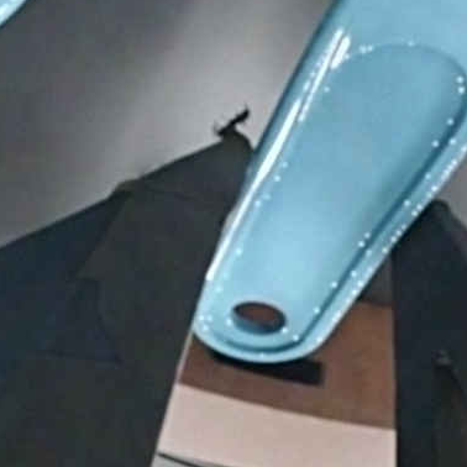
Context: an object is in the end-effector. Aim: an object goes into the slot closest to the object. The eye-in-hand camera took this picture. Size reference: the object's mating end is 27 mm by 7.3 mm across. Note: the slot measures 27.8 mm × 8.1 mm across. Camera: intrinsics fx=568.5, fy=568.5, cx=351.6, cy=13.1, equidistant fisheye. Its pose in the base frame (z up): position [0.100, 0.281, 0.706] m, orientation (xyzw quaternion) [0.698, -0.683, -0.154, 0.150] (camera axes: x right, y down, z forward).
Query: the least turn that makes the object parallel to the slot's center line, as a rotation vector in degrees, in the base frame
[-1, -2, 4]
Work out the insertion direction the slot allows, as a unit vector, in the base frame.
[-0.93, 0.36, 0.00]
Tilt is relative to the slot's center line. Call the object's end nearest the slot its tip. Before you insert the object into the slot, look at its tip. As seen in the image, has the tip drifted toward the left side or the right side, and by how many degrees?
The left side, 3 degrees
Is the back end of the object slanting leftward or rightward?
It slants rightward.
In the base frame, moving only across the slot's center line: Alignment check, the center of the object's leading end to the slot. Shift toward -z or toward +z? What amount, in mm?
11.7 mm -z
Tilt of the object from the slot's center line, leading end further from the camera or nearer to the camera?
nearer
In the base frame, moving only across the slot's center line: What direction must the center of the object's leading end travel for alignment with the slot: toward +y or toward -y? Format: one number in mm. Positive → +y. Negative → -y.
-11.8
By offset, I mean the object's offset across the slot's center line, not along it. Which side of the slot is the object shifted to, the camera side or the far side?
The camera side, 15.0 mm.
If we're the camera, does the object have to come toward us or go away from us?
away from us
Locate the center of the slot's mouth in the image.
(268, 362)
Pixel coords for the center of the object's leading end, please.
(235, 344)
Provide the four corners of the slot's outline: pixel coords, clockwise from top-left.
(217, 335), (321, 361), (320, 388), (211, 361)
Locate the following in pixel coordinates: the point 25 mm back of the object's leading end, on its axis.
(279, 279)
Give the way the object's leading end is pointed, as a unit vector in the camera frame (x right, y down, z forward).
[-0.44, 0.83, 0.35]
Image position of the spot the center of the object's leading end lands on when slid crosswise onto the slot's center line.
(298, 315)
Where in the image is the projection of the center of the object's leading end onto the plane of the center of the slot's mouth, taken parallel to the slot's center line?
(211, 389)
